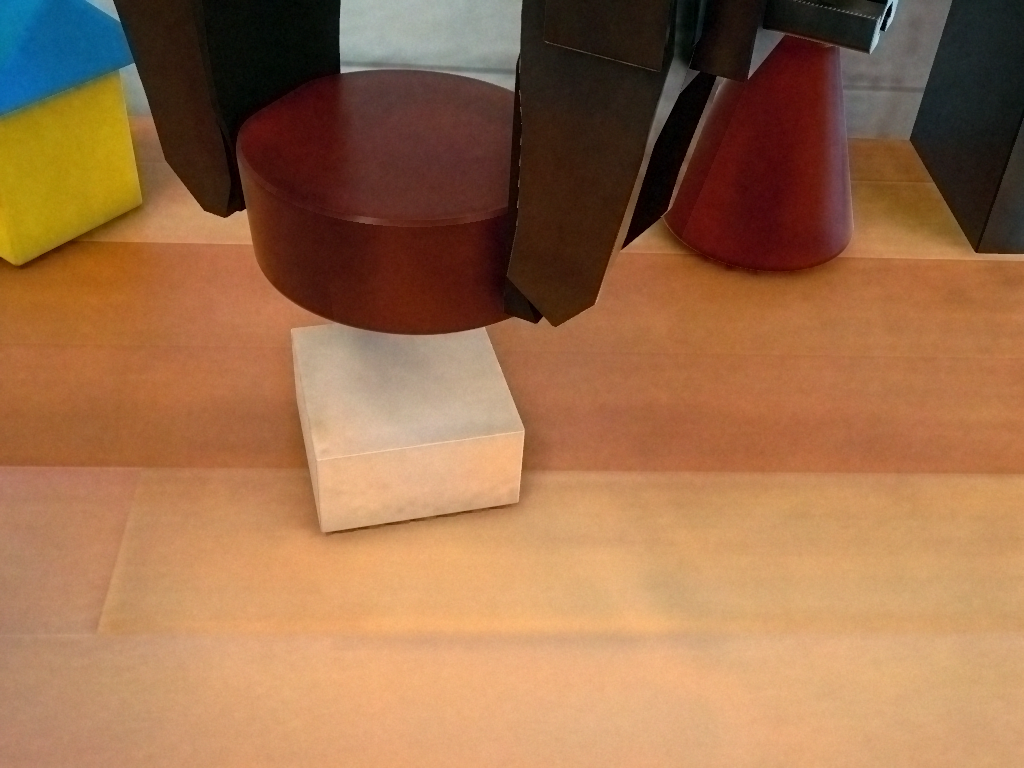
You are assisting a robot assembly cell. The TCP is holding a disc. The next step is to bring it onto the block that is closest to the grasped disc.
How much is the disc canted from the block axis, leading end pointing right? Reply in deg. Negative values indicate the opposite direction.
-1

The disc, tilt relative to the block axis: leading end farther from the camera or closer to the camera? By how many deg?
closer, 2°

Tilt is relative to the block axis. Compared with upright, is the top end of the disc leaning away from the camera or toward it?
away

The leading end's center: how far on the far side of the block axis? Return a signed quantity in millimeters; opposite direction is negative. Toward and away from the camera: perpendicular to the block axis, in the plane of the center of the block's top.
-4.5

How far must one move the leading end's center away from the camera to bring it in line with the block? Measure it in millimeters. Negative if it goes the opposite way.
4.5

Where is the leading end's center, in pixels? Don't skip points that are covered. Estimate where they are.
(413, 247)

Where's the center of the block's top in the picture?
(403, 376)

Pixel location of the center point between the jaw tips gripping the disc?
(416, 231)

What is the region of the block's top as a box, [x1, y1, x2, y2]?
[288, 305, 527, 460]

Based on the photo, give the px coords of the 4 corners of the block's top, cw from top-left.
(288, 327), (478, 305), (527, 430), (314, 460)

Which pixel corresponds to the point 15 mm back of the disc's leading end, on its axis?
(415, 141)

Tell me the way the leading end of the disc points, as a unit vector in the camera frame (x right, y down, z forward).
[-0.07, 0.78, 0.62]

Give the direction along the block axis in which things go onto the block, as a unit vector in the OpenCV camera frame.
[-0.06, 0.76, 0.65]

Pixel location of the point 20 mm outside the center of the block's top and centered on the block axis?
(402, 264)

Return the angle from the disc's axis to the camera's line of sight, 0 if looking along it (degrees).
58°

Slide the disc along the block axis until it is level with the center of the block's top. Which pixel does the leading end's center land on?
(413, 396)

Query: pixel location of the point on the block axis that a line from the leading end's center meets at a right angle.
(402, 228)

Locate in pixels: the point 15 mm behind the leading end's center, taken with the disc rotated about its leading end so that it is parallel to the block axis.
(413, 144)

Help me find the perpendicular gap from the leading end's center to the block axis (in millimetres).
4.7 mm
